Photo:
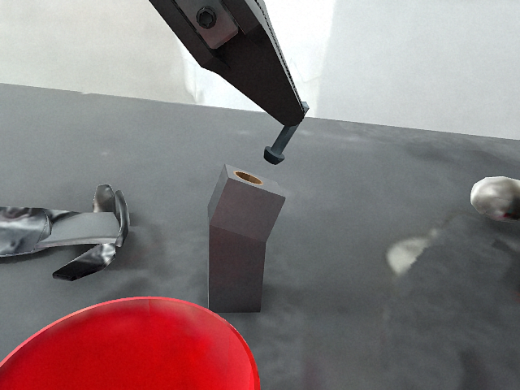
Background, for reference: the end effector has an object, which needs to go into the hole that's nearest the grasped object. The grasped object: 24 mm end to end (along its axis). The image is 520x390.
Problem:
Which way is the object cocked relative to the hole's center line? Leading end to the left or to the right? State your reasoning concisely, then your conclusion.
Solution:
Leading end at (269, 161)
20 mm back along its center line: (300, 111)
If it were straight, that would be at (293, 106)
The difference has a component of 7.9 px to the right
At about 3.07 px/mm, that's 7.9 / 3.07 = 2.6 mm
Its tail end leans asin(2.6 / 20) = 7° that way, so its leading end points to the left
Final answer: Left

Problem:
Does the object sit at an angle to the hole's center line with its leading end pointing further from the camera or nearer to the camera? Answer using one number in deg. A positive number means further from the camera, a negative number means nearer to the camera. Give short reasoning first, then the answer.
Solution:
If it were straight, the object would be seen about 79° from end-on
It's seen about 70° from end-on
Its tail end leans 79 - 70 = 9° nearer to the camera, so its leading end points further from the camera
Final answer: +9

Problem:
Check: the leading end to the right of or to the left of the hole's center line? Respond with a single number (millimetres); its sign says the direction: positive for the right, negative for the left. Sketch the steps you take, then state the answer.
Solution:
Leading end at (269, 161), hole at (248, 177)
Gap along the axis ≈ 8.5 mm
Pushed straight in, it lands at (260, 183)
Its miss has a component of 13.0 px to the right
Scale that way ≈ 2.88 px/mm
Offset = 13.0 / 2.88 = 4.5 mm
Final answer: +4.5

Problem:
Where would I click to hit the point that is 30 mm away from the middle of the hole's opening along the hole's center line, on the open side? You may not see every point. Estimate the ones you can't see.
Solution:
(282, 96)

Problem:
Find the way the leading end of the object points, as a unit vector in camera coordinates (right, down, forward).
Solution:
[-0.48, 0.78, 0.40]

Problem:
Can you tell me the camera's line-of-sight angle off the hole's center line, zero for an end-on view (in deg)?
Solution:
76
